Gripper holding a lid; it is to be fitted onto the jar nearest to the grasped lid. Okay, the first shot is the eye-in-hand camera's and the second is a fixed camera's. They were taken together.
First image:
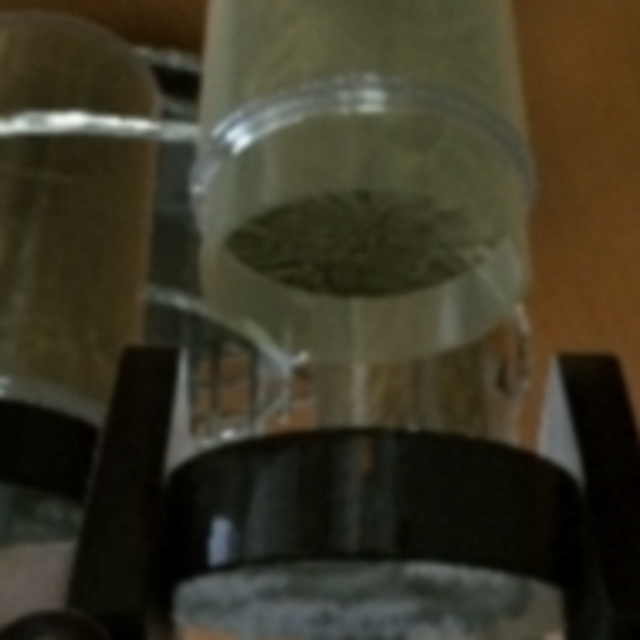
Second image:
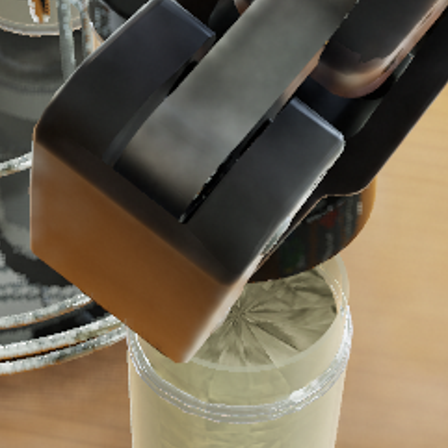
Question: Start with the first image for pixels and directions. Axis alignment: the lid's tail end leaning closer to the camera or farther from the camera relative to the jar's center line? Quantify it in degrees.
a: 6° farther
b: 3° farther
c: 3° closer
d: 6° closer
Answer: a
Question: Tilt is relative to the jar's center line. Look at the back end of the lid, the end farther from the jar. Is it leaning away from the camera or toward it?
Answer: Away
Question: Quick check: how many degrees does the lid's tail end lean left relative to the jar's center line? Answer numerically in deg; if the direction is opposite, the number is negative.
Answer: 1
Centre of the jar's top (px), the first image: [364, 283]
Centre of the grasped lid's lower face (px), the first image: [370, 497]
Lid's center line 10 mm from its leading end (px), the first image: [370, 590]
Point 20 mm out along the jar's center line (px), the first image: [367, 433]
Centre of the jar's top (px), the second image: [241, 283]
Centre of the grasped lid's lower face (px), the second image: [245, 186]
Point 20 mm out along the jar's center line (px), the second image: [245, 214]
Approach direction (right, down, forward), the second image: [-0.09, 0.56, 0.83]
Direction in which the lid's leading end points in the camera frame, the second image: [-0.01, 0.61, 0.79]
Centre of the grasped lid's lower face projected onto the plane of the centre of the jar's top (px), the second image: [240, 283]
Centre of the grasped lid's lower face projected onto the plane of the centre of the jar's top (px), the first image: [365, 284]
